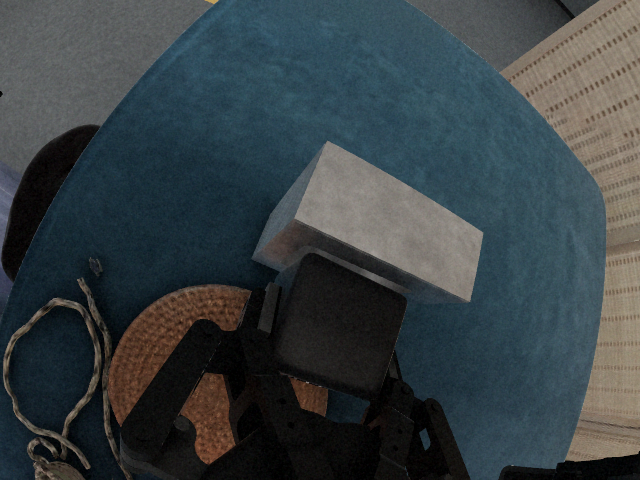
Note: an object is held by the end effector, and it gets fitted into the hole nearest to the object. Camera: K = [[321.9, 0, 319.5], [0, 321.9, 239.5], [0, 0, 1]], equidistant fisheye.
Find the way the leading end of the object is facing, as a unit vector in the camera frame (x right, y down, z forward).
[0.32, -0.88, 0.36]

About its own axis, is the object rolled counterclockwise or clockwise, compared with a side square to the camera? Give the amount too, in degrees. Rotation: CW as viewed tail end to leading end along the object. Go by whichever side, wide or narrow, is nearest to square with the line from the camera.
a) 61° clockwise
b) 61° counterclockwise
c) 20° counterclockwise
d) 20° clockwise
d

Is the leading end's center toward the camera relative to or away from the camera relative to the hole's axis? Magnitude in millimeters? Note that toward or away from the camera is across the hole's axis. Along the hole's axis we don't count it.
Can't tell exactly from this view: probably between 7.0 mm toward and 4.0 mm away. I'd look again from closer, or from another side.

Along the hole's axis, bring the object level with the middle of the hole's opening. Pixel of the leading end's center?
(338, 275)

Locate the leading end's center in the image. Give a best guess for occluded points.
(336, 280)

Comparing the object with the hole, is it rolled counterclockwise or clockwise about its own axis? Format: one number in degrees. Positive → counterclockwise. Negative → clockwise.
0

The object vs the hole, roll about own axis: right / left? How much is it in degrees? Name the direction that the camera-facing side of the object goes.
0°

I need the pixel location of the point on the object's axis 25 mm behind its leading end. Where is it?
(322, 323)

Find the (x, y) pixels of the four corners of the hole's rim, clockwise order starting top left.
(276, 261), (308, 243), (415, 292), (356, 295)

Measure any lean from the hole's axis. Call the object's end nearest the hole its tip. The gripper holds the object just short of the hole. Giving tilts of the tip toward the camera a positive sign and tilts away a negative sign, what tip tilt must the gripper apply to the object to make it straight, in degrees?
+4°

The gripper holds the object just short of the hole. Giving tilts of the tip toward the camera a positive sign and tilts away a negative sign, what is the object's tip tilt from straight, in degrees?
-4°

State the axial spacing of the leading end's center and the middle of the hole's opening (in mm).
3.0

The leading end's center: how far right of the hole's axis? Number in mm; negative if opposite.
0.5

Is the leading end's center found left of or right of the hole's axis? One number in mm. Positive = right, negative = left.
0.5

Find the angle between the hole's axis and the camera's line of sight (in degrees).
78
